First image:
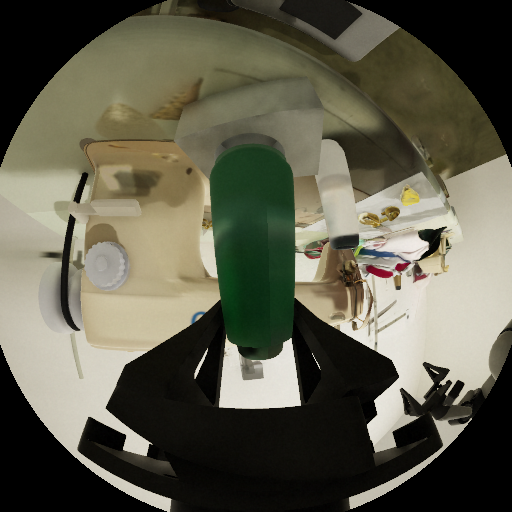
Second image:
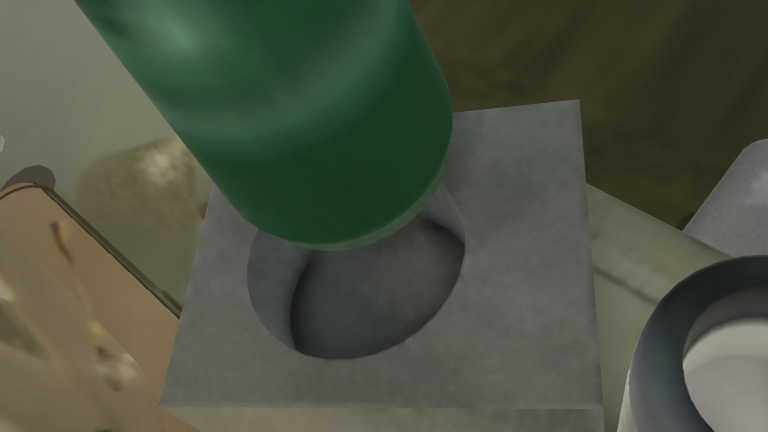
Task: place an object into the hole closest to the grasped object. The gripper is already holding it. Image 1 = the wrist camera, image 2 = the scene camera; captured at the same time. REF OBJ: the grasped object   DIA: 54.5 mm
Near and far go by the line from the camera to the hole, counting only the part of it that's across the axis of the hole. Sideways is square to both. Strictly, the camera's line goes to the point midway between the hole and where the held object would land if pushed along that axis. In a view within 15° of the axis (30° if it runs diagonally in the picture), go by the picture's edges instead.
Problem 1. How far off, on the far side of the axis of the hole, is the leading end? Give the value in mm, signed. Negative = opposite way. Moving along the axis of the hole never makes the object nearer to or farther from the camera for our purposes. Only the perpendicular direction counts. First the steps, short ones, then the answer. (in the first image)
The first image: leading end at (250, 166), hole at (249, 158)
The second image: leading end at (347, 156), hole at (352, 250)
Let g be the gap along the axis, d the offset away from the first image's camera, and s the offset to the right in the first image
s ≈ 0.3 mm
In the first image it looks 5.6 mm out along the axis: 0.77 g + 0.64 d = 5.6
In the second image it looks 19.2 mm out along the axis: 0.56 g - 0.57 d - 0.6 s = 19.2
Solving: g = 19.6 mm, d = -14.8 mm
=> -14.8
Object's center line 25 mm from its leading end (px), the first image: (252, 198)
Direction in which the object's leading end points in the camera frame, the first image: [-0.05, -0.99, 0.11]
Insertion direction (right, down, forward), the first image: [-0.06, -0.98, 0.17]
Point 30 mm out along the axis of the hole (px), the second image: (310, 184)
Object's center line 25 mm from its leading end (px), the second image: (308, 92)
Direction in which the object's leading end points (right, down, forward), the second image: [0.28, 0.46, 0.84]
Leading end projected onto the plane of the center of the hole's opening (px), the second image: (371, 201)
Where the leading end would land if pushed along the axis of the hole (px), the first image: (249, 145)
